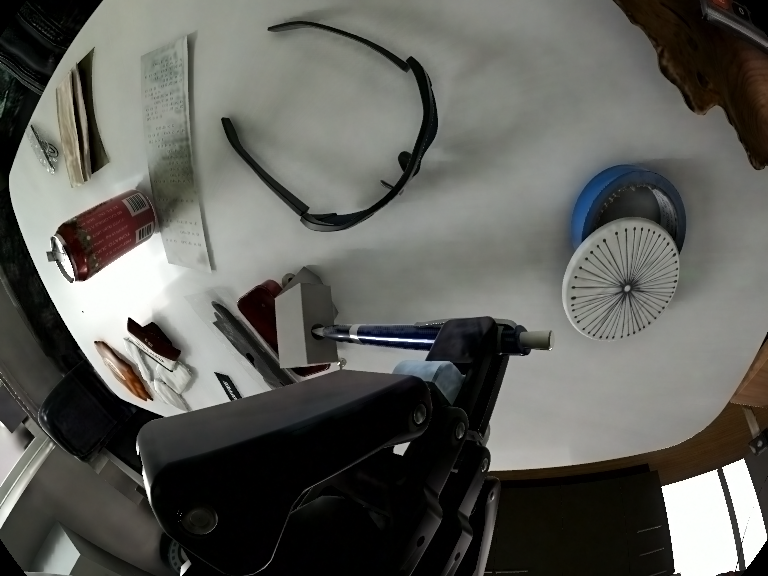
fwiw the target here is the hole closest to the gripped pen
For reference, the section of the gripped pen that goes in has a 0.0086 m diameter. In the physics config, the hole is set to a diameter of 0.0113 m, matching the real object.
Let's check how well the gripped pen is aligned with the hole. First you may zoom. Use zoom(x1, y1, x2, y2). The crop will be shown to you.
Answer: zoom(250, 260, 350, 360)
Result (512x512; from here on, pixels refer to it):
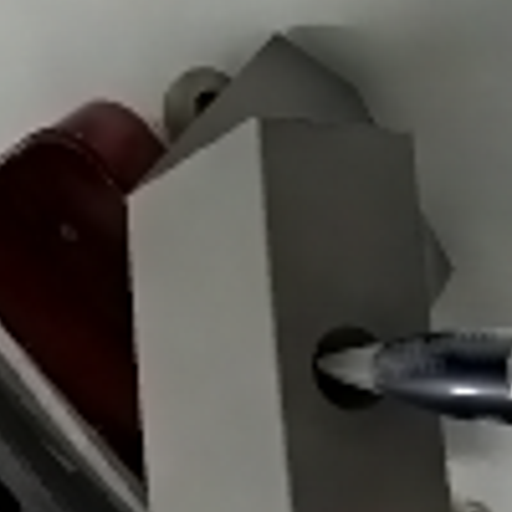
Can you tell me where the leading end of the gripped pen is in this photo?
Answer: [322, 364]
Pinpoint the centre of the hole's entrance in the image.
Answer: [351, 368]
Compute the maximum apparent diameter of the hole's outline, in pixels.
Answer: 88 px
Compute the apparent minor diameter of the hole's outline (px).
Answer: 74 px
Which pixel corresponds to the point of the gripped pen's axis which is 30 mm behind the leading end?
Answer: [461, 374]
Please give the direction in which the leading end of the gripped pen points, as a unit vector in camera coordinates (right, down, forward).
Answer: [-0.69, 0.07, 0.72]
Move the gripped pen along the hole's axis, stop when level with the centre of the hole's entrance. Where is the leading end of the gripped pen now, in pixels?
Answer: [314, 367]
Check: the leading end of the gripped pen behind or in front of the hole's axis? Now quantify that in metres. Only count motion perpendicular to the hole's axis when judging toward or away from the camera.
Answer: in front, 0.005 m
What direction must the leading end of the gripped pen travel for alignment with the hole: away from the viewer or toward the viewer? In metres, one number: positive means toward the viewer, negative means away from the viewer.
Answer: -0.005
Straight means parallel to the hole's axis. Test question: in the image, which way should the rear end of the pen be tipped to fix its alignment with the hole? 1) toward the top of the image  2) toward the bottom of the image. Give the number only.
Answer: 1
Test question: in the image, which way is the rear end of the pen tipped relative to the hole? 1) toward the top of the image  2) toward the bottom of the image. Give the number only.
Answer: 2
